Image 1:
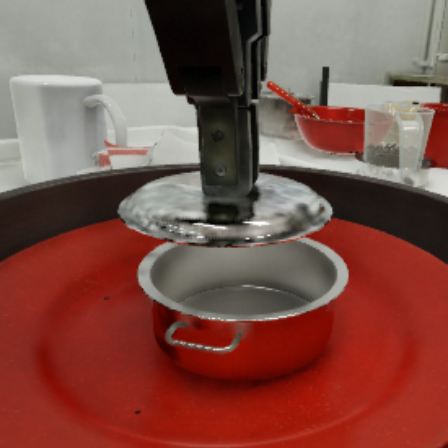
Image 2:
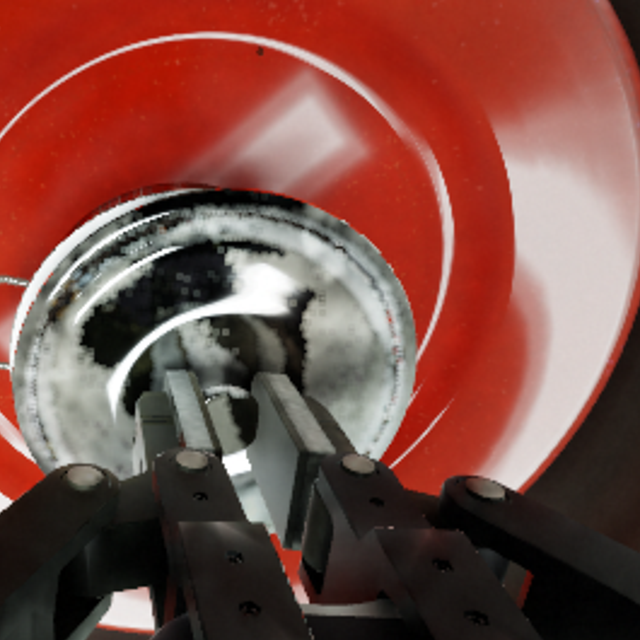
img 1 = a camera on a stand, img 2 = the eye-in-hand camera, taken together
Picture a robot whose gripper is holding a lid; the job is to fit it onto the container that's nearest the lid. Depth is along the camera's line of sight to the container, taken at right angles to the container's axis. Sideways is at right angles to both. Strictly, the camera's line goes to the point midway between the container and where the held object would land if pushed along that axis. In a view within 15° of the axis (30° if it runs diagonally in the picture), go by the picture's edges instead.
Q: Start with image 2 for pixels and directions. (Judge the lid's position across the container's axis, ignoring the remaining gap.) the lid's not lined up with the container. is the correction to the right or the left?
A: to the left
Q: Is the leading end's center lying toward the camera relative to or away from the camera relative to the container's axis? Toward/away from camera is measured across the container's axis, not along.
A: Toward
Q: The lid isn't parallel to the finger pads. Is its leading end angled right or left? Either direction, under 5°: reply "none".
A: none
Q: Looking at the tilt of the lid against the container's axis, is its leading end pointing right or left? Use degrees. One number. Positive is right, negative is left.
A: 0
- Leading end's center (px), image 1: (229, 207)
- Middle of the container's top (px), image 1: (246, 265)
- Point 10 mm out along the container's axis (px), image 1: (246, 246)
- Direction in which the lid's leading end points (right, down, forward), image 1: [-0.06, 0.92, 0.38]
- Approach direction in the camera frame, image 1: [-0.06, 0.92, 0.38]
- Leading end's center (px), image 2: (211, 385)
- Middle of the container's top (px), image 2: (184, 363)
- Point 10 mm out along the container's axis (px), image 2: (189, 380)
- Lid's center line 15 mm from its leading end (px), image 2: (222, 417)
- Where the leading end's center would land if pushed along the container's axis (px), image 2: (193, 336)
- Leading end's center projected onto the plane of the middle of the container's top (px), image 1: (229, 262)
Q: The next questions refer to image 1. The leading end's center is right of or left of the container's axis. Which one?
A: Left
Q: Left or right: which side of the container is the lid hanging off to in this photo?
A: left
